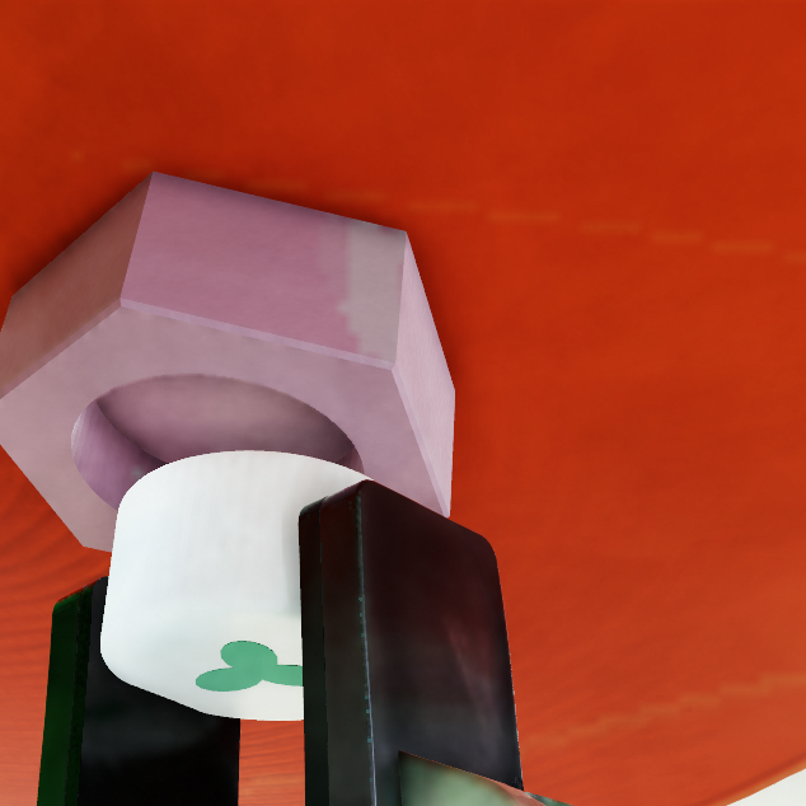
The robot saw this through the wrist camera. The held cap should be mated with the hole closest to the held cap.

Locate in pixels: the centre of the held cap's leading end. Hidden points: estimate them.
(267, 523)

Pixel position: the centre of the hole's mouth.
(217, 469)

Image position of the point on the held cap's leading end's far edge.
(253, 586)

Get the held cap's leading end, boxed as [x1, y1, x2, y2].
[120, 445, 414, 587]

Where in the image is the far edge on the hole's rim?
(208, 544)

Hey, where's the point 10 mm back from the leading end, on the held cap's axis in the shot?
(260, 612)

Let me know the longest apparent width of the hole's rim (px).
297

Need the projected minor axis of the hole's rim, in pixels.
167

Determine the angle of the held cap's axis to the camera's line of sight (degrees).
62

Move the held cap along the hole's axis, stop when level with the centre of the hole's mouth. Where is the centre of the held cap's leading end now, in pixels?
(276, 461)

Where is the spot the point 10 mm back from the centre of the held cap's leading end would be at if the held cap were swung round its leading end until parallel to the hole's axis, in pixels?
(254, 608)

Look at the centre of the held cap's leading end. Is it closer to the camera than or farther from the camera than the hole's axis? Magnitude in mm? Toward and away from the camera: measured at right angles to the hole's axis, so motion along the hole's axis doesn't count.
3.3 mm closer

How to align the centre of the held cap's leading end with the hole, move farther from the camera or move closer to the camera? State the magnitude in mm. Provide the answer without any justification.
3.3 mm farther

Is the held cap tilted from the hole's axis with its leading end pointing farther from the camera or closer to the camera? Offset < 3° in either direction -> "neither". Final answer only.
closer

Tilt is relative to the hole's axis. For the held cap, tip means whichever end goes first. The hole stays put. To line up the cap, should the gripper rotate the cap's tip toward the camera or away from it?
Rotate the tip 4° away from the camera.

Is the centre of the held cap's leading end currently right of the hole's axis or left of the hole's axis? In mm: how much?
6.1 mm right

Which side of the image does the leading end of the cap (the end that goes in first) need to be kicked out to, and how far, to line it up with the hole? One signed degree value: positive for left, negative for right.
-4°
